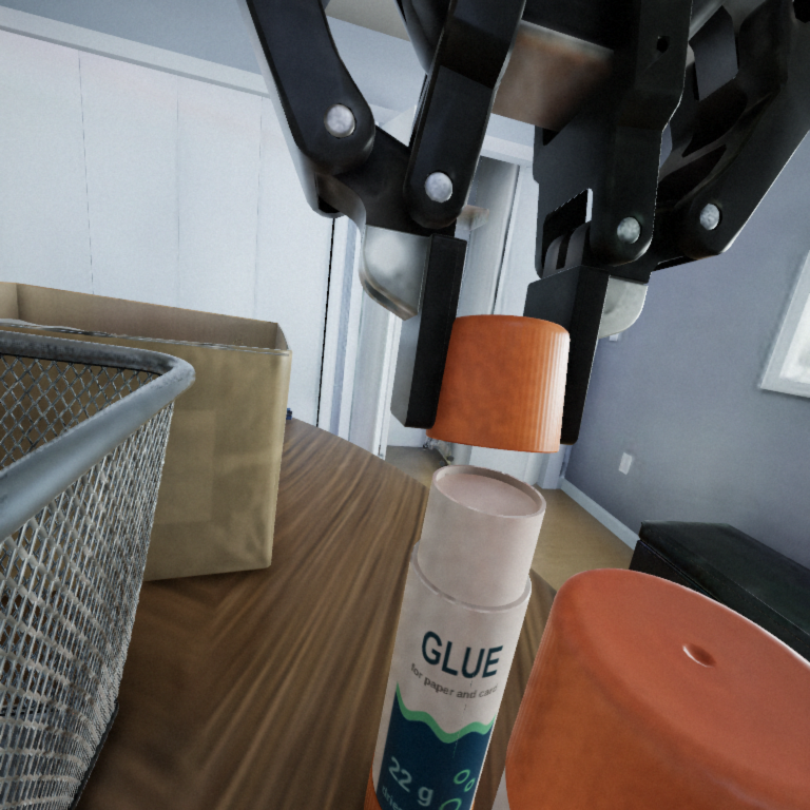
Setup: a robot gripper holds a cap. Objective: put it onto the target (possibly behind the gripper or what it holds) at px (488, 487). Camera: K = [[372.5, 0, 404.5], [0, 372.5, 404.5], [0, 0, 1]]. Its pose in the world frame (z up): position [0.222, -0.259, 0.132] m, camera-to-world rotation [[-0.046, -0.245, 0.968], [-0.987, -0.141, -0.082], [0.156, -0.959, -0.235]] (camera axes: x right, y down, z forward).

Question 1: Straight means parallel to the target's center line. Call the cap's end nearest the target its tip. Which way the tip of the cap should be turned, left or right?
It should be turned to the left.
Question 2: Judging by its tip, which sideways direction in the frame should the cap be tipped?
Left
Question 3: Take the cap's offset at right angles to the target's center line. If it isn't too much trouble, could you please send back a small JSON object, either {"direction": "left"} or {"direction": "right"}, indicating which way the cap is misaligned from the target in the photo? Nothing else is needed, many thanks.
{"direction": "left"}
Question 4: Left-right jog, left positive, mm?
-2 mm
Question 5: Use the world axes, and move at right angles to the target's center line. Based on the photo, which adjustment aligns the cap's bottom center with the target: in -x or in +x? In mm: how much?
3 mm -x
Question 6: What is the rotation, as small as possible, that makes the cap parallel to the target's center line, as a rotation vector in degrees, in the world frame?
[2, -14, 0]
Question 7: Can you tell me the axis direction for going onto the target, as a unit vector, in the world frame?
[0.00, 0.00, -1.00]
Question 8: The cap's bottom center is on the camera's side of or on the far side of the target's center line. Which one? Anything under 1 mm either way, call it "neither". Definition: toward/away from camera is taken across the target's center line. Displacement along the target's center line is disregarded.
far side
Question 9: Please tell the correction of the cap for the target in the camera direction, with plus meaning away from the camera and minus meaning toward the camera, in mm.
-3 mm
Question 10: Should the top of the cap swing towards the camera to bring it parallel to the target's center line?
yes
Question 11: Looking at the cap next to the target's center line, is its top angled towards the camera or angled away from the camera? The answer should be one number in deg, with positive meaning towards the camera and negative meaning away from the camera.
-12
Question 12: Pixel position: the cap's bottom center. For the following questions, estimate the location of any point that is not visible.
x=489, y=442
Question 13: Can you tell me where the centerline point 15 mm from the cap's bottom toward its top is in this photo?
x=496, y=373
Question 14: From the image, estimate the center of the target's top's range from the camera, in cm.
8.3 cm
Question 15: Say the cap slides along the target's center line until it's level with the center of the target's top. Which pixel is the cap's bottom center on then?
x=481, y=480
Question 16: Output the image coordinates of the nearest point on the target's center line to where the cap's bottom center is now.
x=497, y=448
